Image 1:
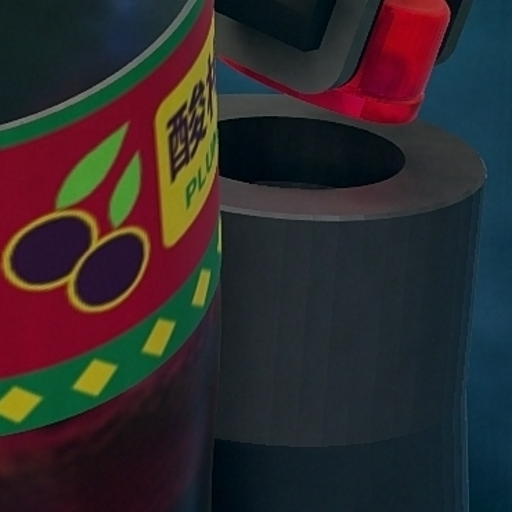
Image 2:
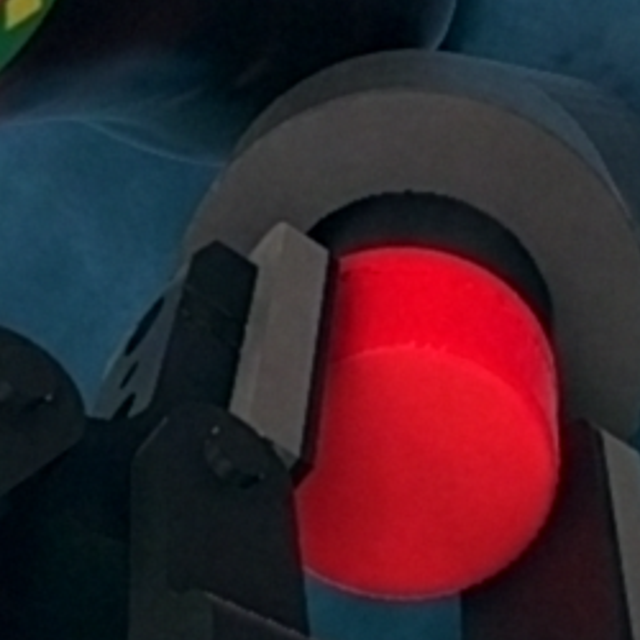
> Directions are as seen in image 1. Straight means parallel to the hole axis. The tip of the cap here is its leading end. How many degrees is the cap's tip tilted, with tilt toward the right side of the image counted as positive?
-16°
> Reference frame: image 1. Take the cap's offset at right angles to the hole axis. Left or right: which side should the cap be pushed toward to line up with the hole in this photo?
left
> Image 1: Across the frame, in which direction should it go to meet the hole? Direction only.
left
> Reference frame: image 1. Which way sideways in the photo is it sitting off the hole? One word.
right
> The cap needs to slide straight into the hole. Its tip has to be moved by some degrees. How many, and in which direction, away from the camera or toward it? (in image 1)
3 degrees, away from the camera.
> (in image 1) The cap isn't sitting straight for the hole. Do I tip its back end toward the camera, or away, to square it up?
Toward
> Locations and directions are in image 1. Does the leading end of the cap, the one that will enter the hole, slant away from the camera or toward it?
toward
